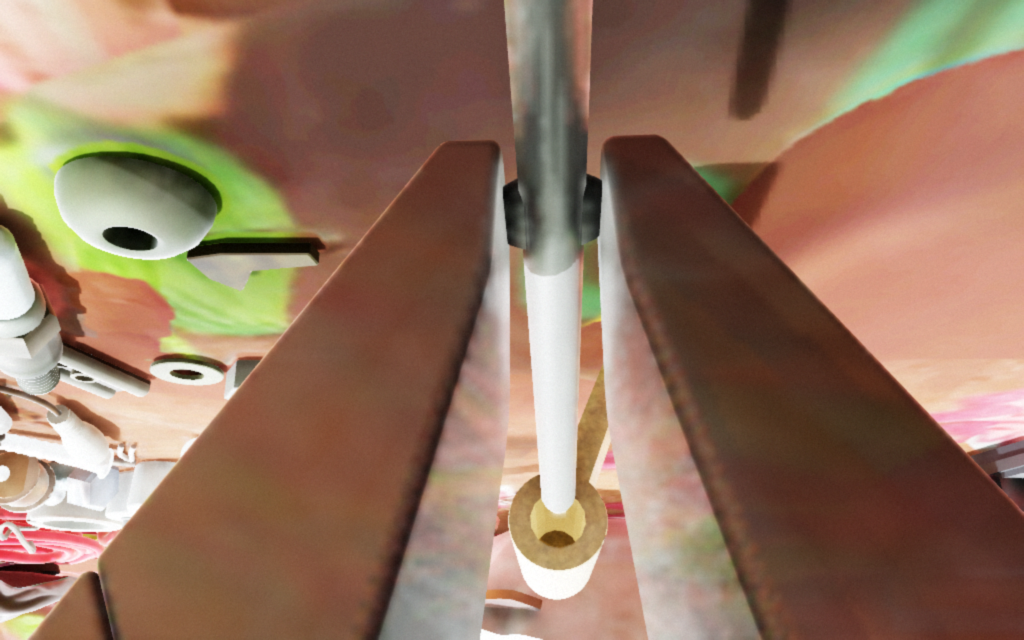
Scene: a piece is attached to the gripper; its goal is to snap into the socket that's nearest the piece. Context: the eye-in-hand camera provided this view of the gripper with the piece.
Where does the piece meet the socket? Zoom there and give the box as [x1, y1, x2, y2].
[470, 410, 660, 600]
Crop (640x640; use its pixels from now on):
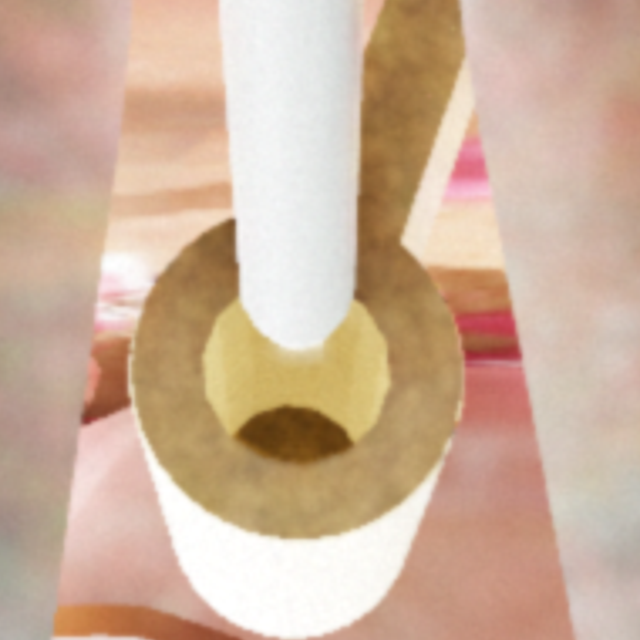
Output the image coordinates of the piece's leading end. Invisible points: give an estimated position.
(297, 316)
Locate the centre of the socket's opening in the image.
(296, 369)
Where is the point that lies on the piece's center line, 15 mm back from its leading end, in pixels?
(294, 192)
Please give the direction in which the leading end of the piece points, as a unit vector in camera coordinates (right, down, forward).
[0.05, 0.49, 0.87]
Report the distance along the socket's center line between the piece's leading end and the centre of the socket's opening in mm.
Hard to tell when looking along the axis: about 4 to 18 mm. A look from the side would help.
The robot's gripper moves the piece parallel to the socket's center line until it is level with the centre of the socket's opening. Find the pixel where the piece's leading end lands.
(295, 367)
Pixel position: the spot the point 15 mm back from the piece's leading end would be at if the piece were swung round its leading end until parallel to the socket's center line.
(300, 241)
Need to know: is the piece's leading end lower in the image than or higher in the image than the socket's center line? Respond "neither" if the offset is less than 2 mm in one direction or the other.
neither
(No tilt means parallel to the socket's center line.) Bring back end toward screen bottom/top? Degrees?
Toward screen bottom, 7°
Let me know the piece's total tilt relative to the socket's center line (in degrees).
7
